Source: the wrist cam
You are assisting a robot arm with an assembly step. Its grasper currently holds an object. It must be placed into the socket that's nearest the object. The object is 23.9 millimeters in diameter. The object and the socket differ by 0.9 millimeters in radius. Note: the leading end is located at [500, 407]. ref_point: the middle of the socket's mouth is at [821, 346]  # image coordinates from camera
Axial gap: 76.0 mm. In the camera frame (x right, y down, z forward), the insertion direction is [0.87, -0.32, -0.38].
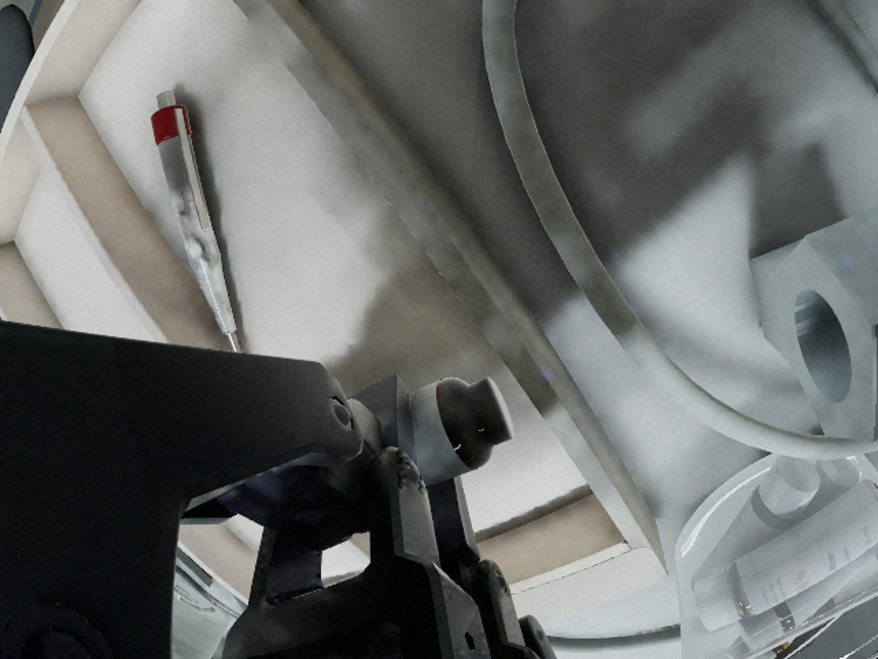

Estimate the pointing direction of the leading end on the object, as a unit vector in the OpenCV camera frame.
[0.87, -0.41, -0.26]
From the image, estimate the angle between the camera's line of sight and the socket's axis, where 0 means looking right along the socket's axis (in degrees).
64°
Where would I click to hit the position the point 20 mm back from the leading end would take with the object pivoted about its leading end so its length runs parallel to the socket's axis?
[428, 427]
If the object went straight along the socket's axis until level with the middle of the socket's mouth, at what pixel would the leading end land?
[799, 302]
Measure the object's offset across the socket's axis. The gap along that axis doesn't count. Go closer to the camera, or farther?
Closer.
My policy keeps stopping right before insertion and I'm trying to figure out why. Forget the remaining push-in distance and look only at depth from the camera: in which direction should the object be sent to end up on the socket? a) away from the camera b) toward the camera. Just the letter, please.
b
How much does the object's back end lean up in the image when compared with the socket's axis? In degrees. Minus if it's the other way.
-6
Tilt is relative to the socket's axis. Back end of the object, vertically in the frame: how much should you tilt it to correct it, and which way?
6°, up
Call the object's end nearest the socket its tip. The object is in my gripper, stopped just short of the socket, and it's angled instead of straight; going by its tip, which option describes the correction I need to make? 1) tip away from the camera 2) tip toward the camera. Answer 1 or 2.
2
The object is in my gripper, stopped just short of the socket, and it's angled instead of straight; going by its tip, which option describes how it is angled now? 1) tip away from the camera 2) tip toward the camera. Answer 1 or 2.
1
